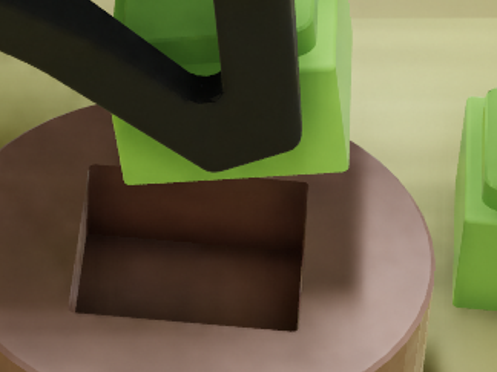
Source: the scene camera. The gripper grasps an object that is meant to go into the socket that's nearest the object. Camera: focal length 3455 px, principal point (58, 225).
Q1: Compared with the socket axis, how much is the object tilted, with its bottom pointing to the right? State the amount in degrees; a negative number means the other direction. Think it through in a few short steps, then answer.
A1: Bottom at (240, 107)
10 mm back along its center line: (232, 53)
If it were straight, that would be at (244, 53)
The difference has a component of 12.3 px to the left
At about 7.05 px/mm, that's 12.3 / 7.05 = 1.7 mm
Its tail end leans asin(1.7 / 10) = 10° that way, so its bottom points to the right
Answer: 10
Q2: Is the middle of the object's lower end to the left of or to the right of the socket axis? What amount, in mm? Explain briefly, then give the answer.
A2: Bottom at (240, 107), socket at (191, 245)
Gap along the axis ≈ 27.2 mm
Pushed straight in, it lands at (229, 248)
Its miss has a component of 38.7 px to the right
Scale that way ≈ 6.72 px/mm
Offset = 38.7 / 6.72 = 5.8 mm
Answer: 5.8 mm right
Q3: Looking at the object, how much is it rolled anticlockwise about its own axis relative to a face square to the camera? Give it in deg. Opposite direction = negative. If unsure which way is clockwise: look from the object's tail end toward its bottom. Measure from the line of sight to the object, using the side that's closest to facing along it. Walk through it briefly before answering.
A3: Across its bottom, its midline runs from (131, 114) to (350, 100)
Square to the camera, that would run from (131, 124) to (350, 90)
So it's rolled about 8° clockwise
Answer: -8
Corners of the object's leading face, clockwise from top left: (138, 45), (352, 30), (348, 173), (123, 186)
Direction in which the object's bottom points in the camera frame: [0.15, 0.74, 0.65]
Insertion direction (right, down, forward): [-0.02, 0.75, 0.66]
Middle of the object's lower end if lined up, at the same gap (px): (200, 104)
